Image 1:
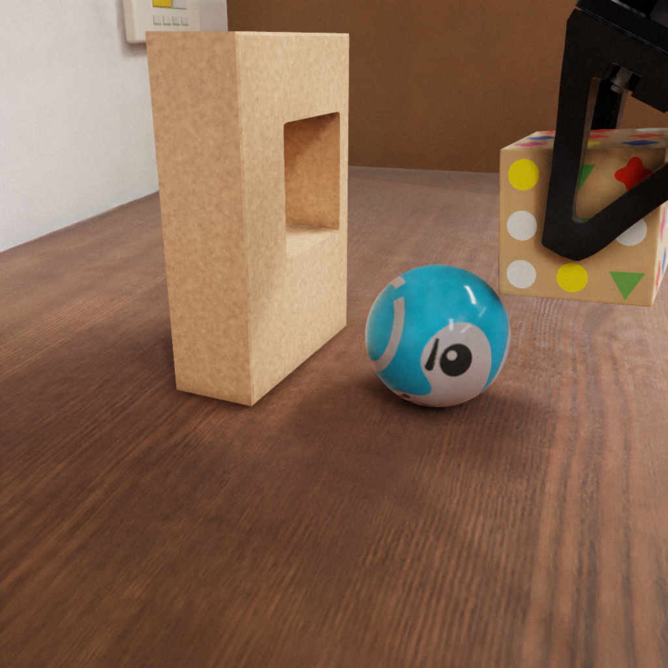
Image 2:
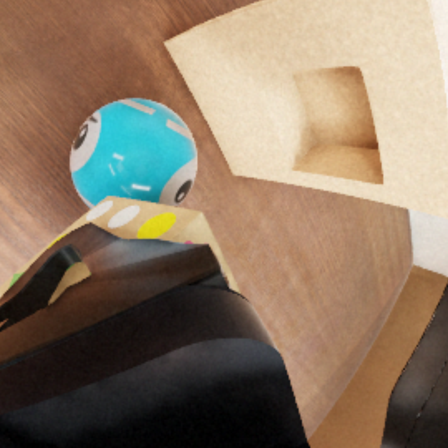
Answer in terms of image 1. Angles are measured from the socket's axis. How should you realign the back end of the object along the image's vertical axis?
Tilt it down

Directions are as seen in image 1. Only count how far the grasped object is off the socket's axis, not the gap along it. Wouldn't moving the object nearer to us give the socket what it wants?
Yes

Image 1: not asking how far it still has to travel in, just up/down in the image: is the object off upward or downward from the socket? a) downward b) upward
a

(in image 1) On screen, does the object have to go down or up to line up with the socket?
Up

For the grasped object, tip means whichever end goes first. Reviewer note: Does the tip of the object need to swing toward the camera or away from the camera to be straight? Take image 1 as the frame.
The tip needs to swing 5° toward the camera.

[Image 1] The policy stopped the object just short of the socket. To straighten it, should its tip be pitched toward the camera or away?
Its tip should be pitched toward the camera.

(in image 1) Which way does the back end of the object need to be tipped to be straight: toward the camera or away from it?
The back end needs to be tipped away from the camera.
